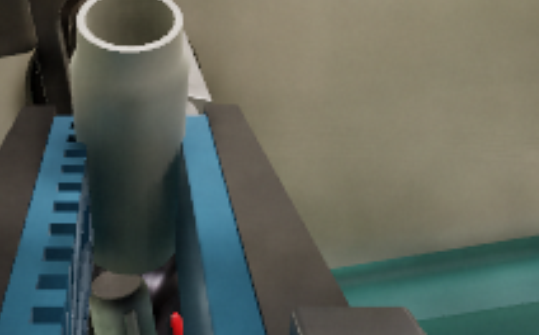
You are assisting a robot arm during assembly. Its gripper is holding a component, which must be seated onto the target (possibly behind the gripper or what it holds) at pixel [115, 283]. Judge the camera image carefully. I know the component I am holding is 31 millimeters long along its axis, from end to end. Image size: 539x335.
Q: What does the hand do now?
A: Tilt the component's top 6° left and 20° away from the camera, pivoting on its leading end. Shift the component 0.26 cm left. Then guide it straight on.
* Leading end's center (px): (130, 239)
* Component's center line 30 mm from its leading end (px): (129, 23)
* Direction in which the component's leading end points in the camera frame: [0.00, 0.65, 0.76]
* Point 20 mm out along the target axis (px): (85, 130)
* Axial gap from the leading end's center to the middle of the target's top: 0.56 cm
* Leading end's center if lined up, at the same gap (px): (107, 244)
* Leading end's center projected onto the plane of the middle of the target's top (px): (137, 278)
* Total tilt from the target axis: 20°
